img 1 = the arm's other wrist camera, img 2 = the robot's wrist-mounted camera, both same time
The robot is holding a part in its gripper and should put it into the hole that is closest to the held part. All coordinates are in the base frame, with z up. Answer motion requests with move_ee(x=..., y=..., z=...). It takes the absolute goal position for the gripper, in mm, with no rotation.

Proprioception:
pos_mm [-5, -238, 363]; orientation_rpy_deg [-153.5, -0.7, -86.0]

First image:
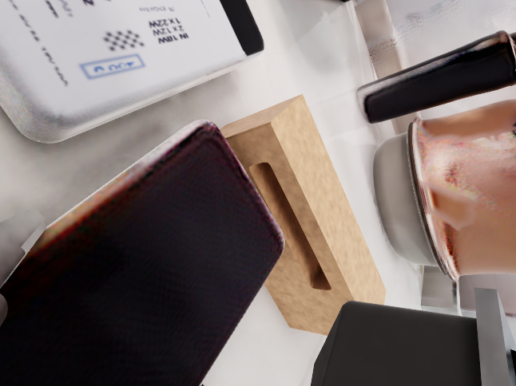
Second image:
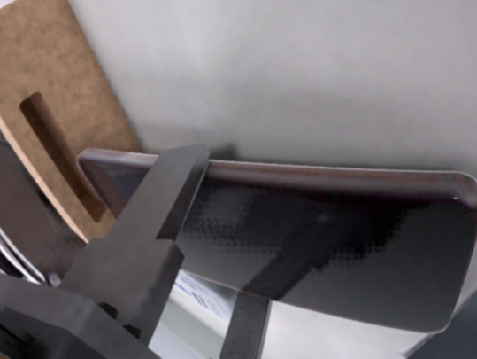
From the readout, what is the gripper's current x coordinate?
-5
